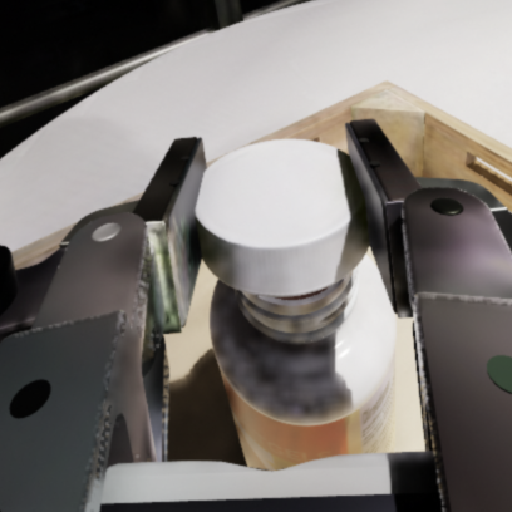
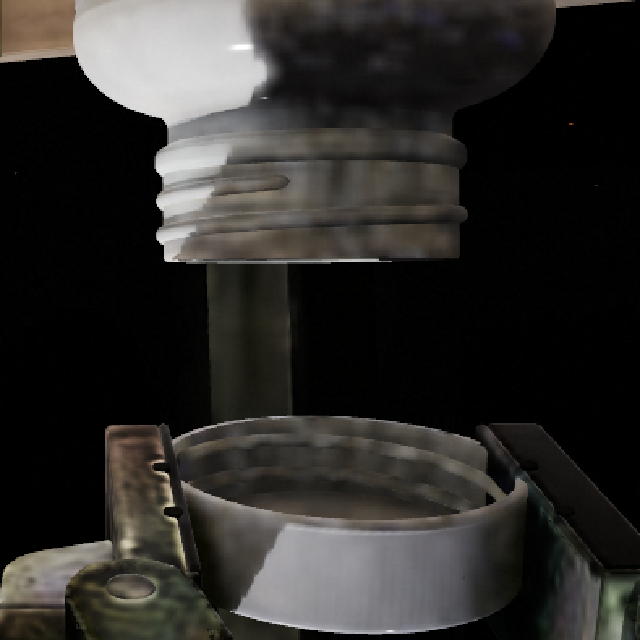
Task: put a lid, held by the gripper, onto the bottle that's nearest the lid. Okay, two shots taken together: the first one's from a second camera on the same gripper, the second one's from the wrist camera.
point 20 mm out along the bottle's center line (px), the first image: [283, 192]
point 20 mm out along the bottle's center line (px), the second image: [310, 427]
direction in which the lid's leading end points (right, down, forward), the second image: [-0.01, -0.99, -0.15]
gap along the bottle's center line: 2.27 cm
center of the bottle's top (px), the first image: [291, 245]
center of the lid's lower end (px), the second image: [337, 462]

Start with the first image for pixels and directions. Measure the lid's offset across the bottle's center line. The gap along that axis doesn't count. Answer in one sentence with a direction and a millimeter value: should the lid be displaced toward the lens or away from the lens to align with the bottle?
It should be displaced 12.7 mm away from the lens.

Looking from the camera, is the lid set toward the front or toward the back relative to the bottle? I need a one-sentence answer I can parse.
It is set toward the front.
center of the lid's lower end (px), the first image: [283, 224]
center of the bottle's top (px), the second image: [308, 260]
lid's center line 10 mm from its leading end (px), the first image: [278, 187]
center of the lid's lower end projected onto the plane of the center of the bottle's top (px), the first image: [292, 288]
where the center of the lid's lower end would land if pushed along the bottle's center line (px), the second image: [335, 257]

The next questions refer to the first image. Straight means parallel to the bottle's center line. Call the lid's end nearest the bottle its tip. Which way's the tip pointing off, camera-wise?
Toward the camera.

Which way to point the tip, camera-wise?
Away from the camera.
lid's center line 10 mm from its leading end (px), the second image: [335, 549]

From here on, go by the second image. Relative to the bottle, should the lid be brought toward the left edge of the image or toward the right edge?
It should be brought toward the left edge.

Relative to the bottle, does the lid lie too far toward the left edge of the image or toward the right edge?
It lies too far toward the right edge.
